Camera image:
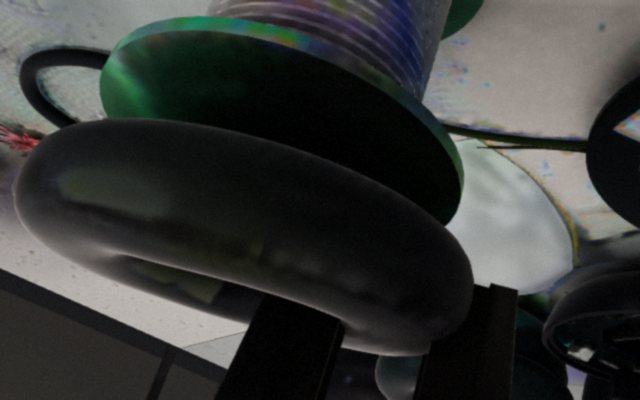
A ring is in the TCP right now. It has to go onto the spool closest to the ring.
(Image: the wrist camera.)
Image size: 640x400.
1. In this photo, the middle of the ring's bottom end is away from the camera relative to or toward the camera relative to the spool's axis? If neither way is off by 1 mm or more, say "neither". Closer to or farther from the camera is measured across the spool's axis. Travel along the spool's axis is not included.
Away
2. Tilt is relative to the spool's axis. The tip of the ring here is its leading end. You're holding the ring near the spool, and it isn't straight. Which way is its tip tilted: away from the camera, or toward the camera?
toward
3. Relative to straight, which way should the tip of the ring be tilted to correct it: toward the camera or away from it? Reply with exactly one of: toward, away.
away
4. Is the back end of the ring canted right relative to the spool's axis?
Yes
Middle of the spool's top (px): x=276, y=159
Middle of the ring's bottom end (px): x=258, y=206
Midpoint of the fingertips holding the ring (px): x=394, y=299
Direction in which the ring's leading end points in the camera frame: [0.26, -0.93, 0.25]
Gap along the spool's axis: 0.010 m
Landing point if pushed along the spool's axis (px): x=274, y=165
